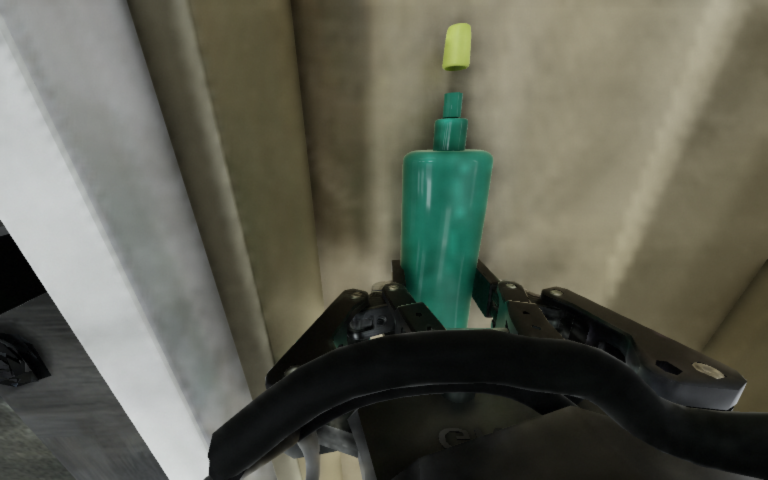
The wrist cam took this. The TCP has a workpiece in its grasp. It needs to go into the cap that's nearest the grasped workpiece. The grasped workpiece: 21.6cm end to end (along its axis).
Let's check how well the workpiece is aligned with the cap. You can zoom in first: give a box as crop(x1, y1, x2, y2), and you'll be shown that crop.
crop(400, 50, 510, 160)
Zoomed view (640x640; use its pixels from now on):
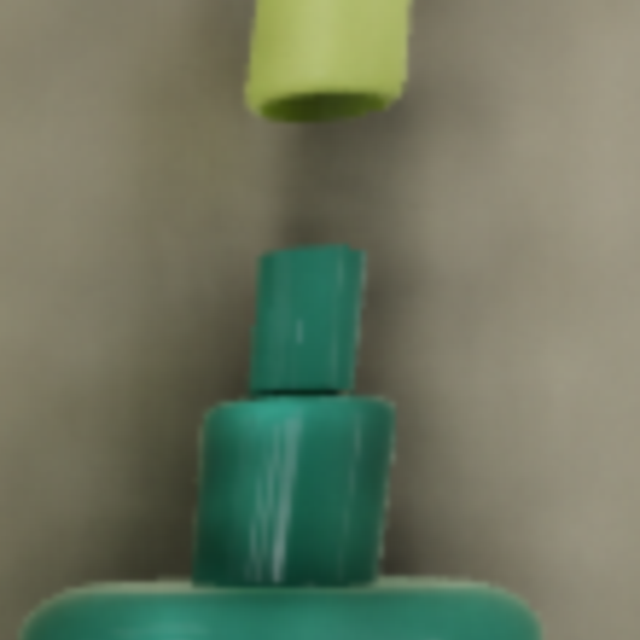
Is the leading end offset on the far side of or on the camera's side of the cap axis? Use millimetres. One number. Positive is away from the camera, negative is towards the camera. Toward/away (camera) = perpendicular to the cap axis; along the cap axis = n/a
2
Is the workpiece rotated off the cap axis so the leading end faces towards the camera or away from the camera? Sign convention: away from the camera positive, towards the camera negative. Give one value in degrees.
1.3
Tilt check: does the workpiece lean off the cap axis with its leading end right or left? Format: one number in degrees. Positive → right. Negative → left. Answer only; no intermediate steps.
-0.4
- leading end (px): (311, 255)
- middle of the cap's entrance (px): (323, 106)
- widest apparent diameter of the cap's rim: 129 px
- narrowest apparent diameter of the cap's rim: 28 px
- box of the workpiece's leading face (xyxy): [257, 246, 366, 263]
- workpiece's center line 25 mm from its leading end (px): (283, 581)
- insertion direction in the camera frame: [-0.01, -0.91, -0.41]
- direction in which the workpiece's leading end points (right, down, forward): [-0.01, -0.92, -0.39]
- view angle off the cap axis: 79.4 degrees
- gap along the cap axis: 10 mm
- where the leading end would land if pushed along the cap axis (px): (324, 111)
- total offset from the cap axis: 2 mm
